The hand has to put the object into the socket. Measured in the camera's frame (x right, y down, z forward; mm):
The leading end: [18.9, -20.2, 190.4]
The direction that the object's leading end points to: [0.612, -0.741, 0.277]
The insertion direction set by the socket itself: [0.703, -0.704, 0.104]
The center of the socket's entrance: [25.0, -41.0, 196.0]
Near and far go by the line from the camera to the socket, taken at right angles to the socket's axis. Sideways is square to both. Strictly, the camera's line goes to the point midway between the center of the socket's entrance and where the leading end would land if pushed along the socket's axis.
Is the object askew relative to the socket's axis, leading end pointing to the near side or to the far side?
far side
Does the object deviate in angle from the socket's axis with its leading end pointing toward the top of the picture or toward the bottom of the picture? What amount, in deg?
up, 5 degrees
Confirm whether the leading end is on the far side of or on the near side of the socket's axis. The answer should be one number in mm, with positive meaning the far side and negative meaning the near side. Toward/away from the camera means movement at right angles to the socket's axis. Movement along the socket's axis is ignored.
-4.0
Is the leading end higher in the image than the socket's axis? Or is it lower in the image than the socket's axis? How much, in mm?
lower, 10.2 mm
